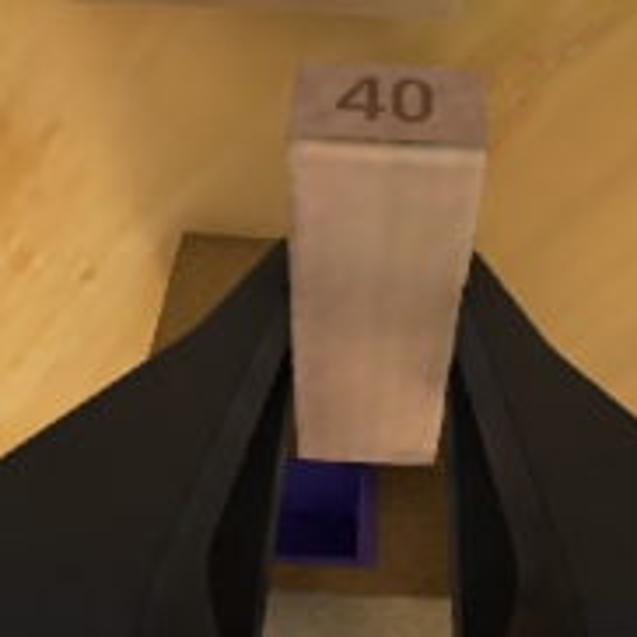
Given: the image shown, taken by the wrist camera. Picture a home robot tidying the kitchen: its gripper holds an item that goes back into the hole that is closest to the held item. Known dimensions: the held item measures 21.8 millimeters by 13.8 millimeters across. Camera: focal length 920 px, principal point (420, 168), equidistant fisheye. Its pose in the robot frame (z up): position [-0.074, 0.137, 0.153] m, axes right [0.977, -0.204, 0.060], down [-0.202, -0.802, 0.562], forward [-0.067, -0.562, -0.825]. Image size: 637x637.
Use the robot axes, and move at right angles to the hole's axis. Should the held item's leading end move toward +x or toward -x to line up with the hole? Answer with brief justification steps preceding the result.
Move to the right ≈ -12.9 mm, along [0.95, -0.31, 0.04]
Move further from the camera ≈ -12.4 mm, along [0.03, -0.01, -1.00]
x: -12.9 × 0.95 + -12.4 × 0.03 = -12.6 mm
Answer: -x
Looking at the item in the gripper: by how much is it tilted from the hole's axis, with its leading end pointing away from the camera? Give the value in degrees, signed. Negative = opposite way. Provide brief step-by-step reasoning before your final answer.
If it were straight, the item would be seen about 40° from end-on
It's seen about 32° from end-on
Its rear end leans 40 - 32 = 8° nearer to the camera, so its leading end points further from the camera
Answer: 8
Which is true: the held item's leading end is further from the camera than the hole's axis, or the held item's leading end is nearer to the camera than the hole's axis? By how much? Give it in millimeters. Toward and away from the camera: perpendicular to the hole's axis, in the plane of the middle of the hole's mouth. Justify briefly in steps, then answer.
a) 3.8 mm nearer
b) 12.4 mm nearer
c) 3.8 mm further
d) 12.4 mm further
Leading end at (367, 427), hole at (281, 507)
Gap along the axis ≈ 6.6 mm
Pushed straight in, it lands at (364, 452)
Its miss has a component of 60.3 px further from the camera
Scale that way ≈ 4.88 px/mm
Offset = 60.3 / 4.88 = 12.4 mm
Answer: d
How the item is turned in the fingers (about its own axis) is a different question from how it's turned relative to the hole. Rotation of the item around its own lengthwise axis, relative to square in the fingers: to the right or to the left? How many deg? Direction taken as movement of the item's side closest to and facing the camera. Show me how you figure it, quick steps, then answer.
Across its leading end, its midline runs from (301, 424) to (433, 430)
Square in the fingers, that would run from (301, 423) to (433, 430)
So it's rolled about 1° to the right
Answer: Right, 1 degree
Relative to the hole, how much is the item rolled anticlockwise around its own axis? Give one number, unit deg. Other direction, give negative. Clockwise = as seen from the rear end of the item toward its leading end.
0
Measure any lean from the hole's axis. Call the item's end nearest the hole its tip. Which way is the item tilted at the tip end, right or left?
Right
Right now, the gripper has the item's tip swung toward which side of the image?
Right
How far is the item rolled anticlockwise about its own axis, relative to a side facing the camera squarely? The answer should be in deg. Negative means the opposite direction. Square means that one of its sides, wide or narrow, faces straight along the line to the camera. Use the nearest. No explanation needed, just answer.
1
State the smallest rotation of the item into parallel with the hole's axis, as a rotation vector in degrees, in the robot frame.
[-7, 2, -2]
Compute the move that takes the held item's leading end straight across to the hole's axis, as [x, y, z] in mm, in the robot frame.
[-12.7, 4.1, 11.9]
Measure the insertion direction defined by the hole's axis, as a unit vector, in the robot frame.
[-0.31, -0.95, 0.00]
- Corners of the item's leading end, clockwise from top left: (304, 390), (432, 396), (434, 465), (298, 459)
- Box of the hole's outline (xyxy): [192, 456, 364, 559]
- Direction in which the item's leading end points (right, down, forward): [-0.08, 0.75, 0.66]
